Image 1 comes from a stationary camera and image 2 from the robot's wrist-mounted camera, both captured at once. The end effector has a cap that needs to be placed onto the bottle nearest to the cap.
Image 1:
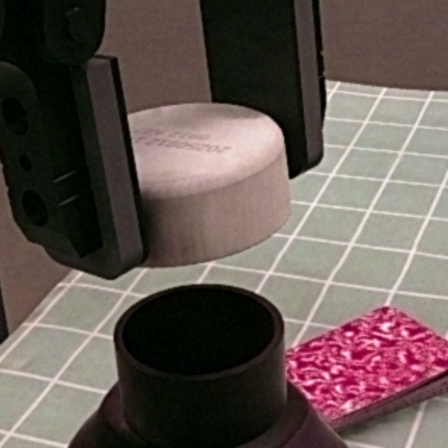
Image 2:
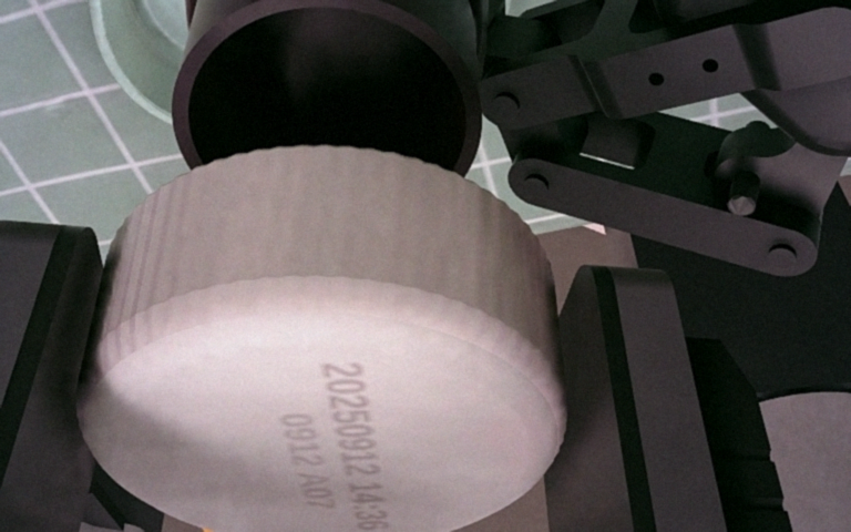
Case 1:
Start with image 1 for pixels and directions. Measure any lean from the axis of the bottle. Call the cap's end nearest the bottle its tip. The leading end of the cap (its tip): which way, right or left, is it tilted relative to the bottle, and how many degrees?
Right, 4°
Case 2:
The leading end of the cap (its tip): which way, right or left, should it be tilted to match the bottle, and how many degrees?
Left, 4°
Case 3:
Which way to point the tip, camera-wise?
Away from the camera.
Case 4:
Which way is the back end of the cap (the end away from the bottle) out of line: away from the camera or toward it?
Away from the camera
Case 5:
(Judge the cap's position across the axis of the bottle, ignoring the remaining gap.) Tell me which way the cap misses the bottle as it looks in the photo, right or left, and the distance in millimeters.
Left, 1.5 millimeters
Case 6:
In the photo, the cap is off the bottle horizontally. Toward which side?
The left side
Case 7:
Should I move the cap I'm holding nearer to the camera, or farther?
I should move it farther.
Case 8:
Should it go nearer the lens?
No
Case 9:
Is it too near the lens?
Yes
